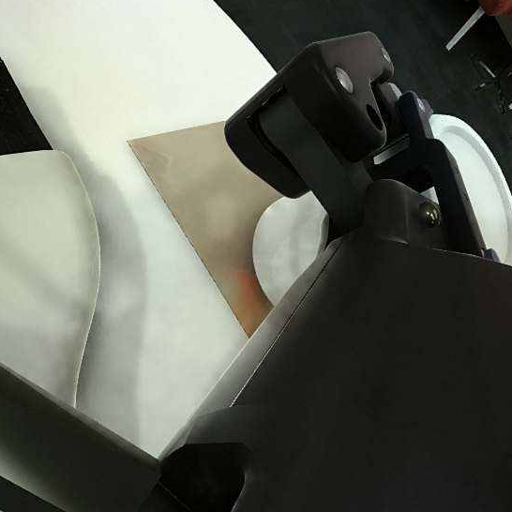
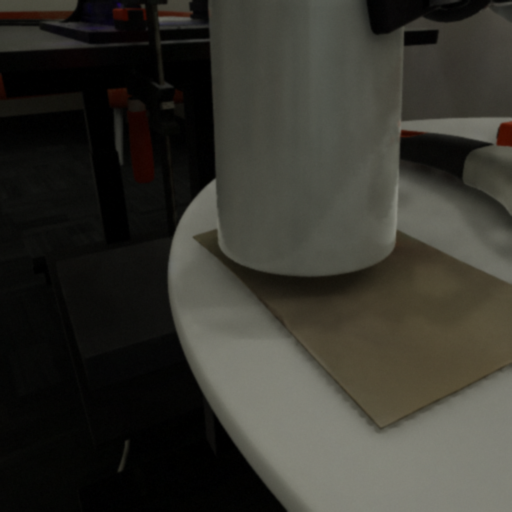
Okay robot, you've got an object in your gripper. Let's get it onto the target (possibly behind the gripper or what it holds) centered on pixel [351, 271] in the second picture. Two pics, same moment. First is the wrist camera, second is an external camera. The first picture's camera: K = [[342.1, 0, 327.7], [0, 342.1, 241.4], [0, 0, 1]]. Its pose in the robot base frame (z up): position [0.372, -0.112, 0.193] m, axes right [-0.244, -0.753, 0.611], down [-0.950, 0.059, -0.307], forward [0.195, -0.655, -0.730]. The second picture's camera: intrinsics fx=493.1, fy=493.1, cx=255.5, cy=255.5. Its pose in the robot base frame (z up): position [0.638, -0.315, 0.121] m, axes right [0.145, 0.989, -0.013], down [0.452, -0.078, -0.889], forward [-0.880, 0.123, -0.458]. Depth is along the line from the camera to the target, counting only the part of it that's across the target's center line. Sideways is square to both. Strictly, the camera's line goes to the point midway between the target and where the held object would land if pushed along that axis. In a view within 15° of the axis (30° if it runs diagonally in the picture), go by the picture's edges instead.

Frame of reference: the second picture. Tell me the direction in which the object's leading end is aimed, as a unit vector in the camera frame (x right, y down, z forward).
[0.03, 0.91, 0.41]
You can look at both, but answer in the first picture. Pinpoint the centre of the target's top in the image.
(276, 229)
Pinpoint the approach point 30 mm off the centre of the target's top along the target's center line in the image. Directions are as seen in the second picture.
(356, 214)
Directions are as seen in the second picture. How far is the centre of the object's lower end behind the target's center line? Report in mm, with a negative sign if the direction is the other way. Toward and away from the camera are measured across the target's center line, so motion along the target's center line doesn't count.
18.7
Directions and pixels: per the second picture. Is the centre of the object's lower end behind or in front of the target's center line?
Behind
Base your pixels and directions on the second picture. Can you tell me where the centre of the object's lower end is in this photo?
(304, 239)
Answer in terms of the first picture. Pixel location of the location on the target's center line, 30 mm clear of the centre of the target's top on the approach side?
(300, 213)
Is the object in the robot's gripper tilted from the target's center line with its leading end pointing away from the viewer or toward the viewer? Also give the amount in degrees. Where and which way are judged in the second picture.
Toward, 3 degrees
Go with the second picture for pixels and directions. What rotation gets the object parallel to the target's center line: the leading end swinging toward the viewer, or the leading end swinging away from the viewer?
Away
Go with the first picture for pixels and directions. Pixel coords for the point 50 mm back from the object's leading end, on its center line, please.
(362, 240)
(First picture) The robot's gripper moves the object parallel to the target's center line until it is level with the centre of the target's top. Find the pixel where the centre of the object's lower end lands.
(305, 261)
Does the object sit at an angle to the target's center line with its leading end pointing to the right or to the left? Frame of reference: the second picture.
Right
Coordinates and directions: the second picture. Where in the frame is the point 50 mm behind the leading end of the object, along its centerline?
(305, 143)
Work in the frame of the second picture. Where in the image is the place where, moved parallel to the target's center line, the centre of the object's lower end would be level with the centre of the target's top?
(304, 251)
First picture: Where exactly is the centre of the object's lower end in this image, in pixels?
(311, 259)
